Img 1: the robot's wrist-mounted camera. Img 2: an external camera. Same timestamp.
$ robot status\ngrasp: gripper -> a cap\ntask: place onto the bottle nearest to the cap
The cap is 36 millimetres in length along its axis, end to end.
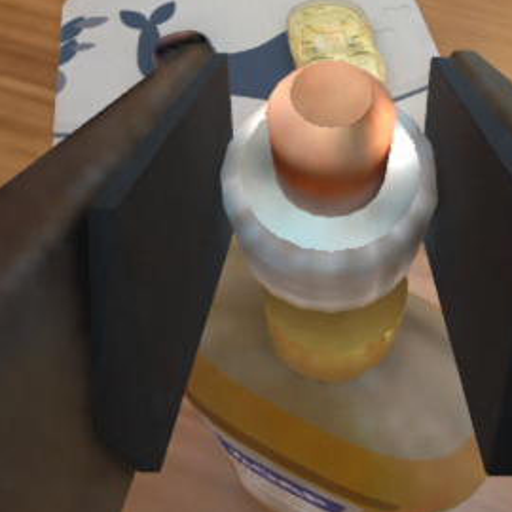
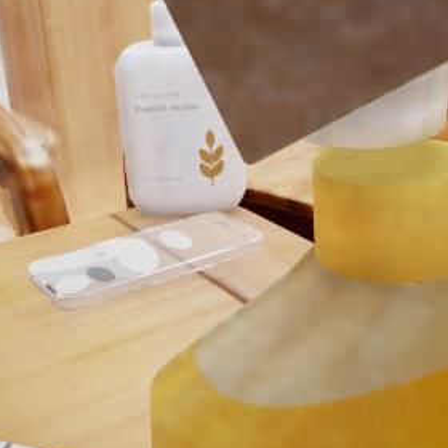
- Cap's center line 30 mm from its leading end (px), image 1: (330, 123)
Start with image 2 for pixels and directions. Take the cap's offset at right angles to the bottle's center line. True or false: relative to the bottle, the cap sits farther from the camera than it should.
True
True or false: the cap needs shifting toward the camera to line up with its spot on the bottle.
True
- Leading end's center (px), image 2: (345, 110)
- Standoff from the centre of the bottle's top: 7.1 mm
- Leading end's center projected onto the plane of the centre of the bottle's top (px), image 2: (347, 154)
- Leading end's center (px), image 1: (330, 221)
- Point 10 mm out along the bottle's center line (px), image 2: (391, 96)
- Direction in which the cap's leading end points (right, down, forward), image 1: [-0.03, 0.45, 0.89]
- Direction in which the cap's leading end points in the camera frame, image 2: [-0.06, 0.92, 0.39]
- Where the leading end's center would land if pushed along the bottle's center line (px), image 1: (329, 242)
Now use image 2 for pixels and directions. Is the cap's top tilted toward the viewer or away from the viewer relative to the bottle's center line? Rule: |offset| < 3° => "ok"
Toward
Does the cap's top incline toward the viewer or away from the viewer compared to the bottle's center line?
Toward
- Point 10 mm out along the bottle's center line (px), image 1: (337, 253)
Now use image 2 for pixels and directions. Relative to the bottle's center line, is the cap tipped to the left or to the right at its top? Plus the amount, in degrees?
Right, 6°
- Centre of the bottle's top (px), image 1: (335, 281)
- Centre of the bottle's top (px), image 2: (392, 159)
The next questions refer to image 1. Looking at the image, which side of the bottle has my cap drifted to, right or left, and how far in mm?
Left, 1.4 mm
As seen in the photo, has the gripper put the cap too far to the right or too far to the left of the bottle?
It has put it too far to the left.
